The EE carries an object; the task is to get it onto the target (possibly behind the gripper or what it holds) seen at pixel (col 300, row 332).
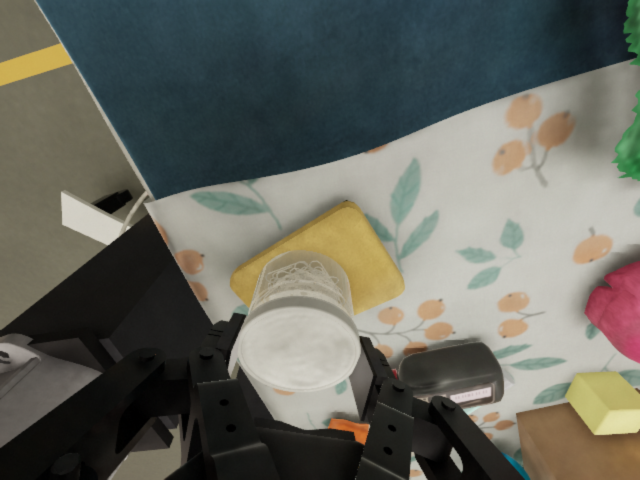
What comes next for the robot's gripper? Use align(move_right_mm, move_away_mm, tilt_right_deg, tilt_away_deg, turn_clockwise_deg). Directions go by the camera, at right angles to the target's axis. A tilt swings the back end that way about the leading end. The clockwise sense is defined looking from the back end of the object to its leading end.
align(-0.1, 0.2, 0, 0, 0)
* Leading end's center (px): [299, 341]
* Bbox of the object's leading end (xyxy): [240, 295, 359, 379]
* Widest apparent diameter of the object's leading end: 119 px
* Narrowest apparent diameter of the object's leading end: 84 px
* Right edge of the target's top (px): [353, 335]
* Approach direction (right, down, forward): [0.00, -0.49, 0.87]
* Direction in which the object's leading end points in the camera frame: [0.01, -0.49, 0.87]
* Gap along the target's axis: 7 mm
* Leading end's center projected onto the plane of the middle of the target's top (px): [300, 331]
